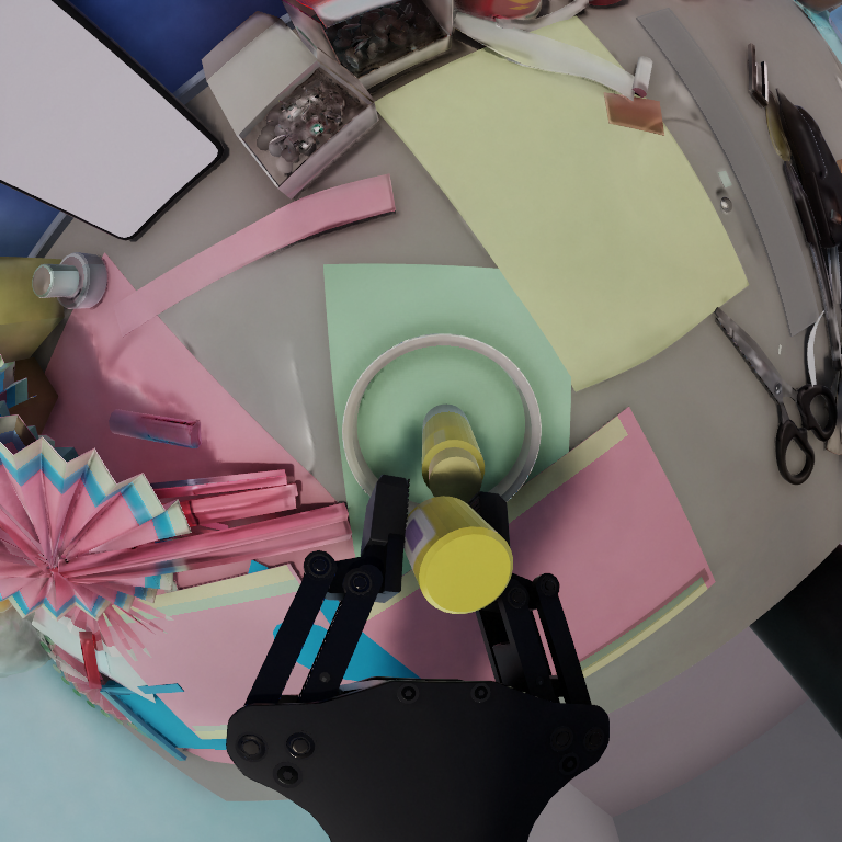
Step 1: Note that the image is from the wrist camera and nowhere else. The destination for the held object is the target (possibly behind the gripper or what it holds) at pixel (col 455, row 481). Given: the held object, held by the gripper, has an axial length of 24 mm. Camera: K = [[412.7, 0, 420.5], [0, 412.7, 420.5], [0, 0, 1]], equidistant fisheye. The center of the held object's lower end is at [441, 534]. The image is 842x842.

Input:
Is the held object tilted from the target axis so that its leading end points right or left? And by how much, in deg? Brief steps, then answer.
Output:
Leading end at [441, 534]
20 mm back along its center line: [463, 566]
If it were straight, that would be at [444, 579]
The difference has a component of 21.0 px right
At about 4.64 px/mm, that's 21.0 / 4.64 = 4.5 mm
Its tail end leans asin(4.5 / 20) = 13° that way, so its leading end points left
Answer: 13° left

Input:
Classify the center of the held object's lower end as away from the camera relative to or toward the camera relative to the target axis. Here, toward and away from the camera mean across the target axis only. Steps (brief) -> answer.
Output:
Leading end at [441, 534], target at [455, 481]
Gap along the axis ≈ 22.2 mm
Pushed straight on, it lands at [438, 498]
Its miss has a component of 14.0 px away from the camera
Scale that way ≈ 2.97 px/mm
Offset = 14.0 / 2.97 = 4.7 mm
Answer: Away

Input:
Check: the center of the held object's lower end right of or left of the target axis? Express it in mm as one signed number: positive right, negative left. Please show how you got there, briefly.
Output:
Leading end at [441, 534], target at [455, 481]
Gap along the axis ≈ 22.2 mm
Pushed straight on, it lands at [438, 498]
Its miss has a component of 18.7 px left
Scale that way ≈ 3.27 px/mm
Offset = 18.7 / 3.27 = 5.7 mm
Answer: -5.7

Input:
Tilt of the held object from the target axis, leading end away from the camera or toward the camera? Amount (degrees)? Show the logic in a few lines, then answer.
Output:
Leading end at [441, 534]
20 mm back along its center line: [463, 566]
If it were straight, that would be at [444, 579]
The difference has a component of 8.7 px toward the camera
At about 3.68 px/mm, that's 8.7 / 3.68 = 2.4 mm
Its tail end leans asin(2.4 / 20) = 7° that way, so its leading end points away from the camera
Answer: 7° away

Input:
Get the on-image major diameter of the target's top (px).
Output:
54

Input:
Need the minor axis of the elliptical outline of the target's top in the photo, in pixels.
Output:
48

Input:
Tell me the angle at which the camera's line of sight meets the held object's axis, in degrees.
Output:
26
